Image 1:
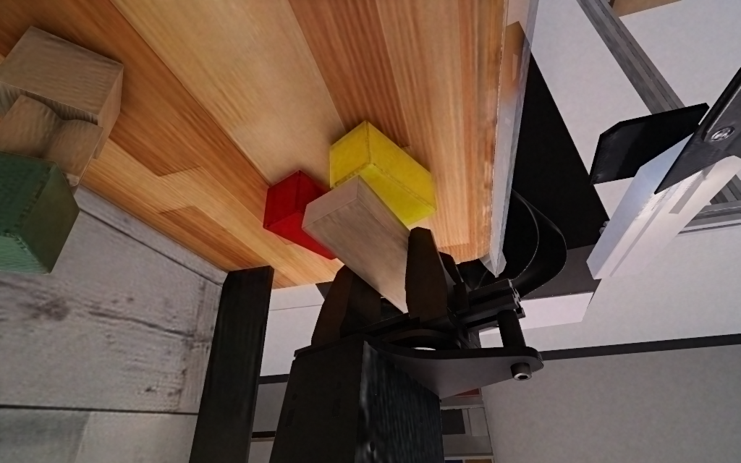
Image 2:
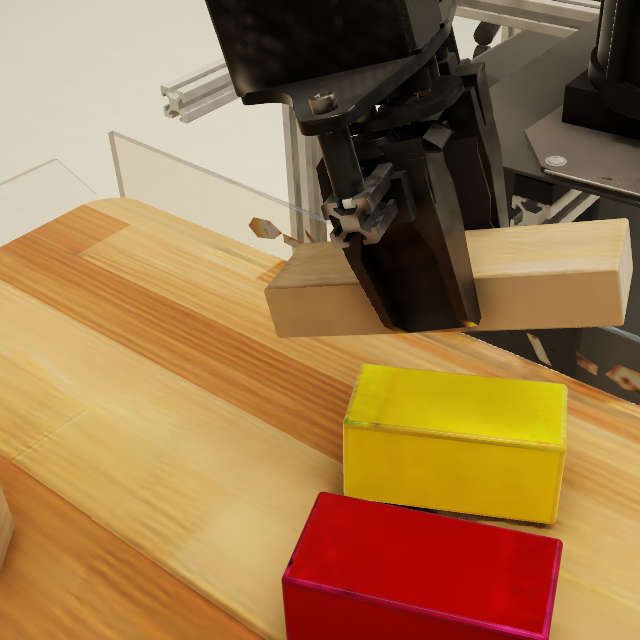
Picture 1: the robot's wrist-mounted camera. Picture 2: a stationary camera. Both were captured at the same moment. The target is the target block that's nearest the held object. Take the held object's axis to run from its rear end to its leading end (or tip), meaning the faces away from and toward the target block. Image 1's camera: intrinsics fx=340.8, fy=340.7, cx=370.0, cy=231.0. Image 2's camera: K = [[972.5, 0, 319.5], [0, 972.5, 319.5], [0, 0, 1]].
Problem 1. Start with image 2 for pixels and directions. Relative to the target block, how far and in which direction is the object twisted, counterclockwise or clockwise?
It's twisted 6.4° clockwise.
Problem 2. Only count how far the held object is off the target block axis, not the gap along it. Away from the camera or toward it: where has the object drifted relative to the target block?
Away from it
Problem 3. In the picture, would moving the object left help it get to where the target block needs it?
No
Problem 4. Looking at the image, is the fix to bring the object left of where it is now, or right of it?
The fix is to bring it right.
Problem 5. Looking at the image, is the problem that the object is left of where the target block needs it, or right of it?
It's left of it.
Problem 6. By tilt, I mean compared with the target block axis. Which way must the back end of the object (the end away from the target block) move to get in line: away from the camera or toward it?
Toward it
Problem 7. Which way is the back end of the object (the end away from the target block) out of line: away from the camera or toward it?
Away from the camera
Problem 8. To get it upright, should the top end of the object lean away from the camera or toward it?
toward
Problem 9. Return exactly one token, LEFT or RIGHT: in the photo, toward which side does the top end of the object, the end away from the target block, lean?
LEFT
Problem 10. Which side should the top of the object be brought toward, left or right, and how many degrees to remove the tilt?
Right, 12.0°
